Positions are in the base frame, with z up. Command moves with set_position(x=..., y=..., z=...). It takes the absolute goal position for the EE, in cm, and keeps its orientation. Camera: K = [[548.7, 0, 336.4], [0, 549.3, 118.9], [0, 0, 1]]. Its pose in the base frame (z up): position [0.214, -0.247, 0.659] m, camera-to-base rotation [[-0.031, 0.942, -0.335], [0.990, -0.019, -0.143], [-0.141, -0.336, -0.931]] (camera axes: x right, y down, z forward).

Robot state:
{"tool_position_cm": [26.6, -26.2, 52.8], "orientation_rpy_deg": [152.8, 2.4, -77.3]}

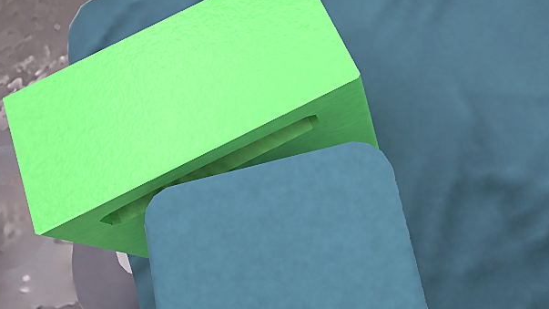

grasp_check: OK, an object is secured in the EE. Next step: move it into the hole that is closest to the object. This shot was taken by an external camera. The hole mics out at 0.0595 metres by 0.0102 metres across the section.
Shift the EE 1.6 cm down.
set_position(x=26.6, y=-26.2, z=51.2)

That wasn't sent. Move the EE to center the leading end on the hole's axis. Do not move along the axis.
set_position(x=27.2, y=-27.4, z=51.8)
